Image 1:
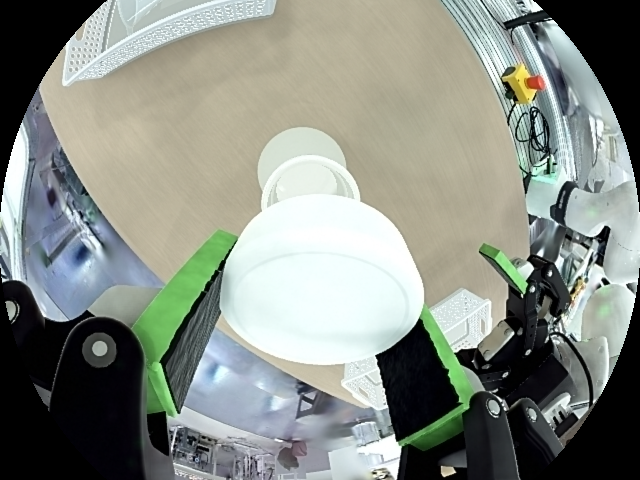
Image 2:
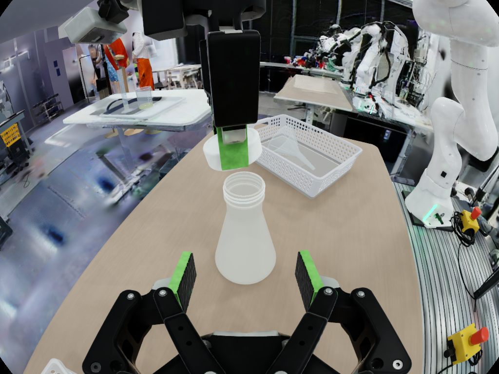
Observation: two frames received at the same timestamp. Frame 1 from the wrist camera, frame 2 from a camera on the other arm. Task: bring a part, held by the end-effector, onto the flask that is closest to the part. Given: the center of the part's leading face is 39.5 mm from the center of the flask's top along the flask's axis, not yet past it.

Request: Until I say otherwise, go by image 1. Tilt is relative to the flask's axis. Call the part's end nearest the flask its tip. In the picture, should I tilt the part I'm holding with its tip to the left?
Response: Yes
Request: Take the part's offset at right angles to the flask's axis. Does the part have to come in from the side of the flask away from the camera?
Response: Yes
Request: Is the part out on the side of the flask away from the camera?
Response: Yes
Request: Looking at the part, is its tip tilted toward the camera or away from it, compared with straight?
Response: toward
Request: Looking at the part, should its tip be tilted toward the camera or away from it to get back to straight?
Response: away
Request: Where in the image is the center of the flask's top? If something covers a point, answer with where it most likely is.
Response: (311, 207)
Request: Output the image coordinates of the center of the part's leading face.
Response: (321, 275)
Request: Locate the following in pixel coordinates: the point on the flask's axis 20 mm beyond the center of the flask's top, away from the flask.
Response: (315, 222)
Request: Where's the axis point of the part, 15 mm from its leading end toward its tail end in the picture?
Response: (319, 313)
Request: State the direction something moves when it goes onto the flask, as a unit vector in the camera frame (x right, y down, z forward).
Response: [-0.11, -0.41, 0.91]
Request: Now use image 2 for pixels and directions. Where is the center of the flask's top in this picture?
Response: (244, 183)
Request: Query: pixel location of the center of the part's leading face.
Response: (234, 155)
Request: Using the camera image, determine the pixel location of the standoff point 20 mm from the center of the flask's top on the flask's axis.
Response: (243, 168)
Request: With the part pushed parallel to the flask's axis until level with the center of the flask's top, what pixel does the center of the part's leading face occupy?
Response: (236, 186)
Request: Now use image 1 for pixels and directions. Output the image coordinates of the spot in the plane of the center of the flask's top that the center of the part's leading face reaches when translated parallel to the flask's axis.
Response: (312, 229)
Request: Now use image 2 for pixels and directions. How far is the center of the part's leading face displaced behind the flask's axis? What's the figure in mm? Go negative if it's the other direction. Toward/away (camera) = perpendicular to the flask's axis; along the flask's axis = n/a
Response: -5.7
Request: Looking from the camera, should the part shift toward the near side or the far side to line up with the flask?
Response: Far side
